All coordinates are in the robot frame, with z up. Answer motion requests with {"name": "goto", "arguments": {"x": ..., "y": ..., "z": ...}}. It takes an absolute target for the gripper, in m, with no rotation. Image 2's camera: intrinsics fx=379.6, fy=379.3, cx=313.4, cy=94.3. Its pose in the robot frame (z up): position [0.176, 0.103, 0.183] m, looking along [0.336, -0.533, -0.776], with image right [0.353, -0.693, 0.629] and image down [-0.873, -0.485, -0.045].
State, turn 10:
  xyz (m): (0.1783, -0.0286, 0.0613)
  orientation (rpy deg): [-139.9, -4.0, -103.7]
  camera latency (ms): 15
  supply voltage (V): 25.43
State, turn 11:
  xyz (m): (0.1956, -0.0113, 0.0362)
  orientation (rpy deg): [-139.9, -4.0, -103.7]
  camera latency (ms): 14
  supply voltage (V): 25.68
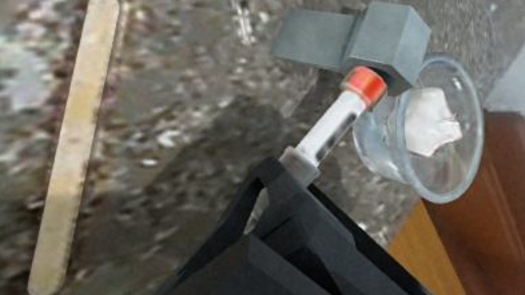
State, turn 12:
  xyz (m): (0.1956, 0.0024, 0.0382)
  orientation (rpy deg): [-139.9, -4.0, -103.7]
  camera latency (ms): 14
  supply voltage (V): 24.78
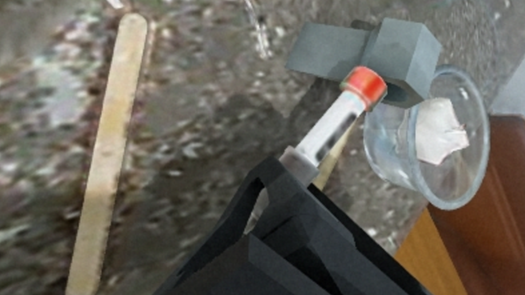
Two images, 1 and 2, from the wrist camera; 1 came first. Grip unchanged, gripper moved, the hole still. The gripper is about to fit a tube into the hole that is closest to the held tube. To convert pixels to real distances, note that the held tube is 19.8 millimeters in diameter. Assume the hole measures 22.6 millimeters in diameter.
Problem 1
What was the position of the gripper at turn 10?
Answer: (0.1783, -0.0286, 0.0613)
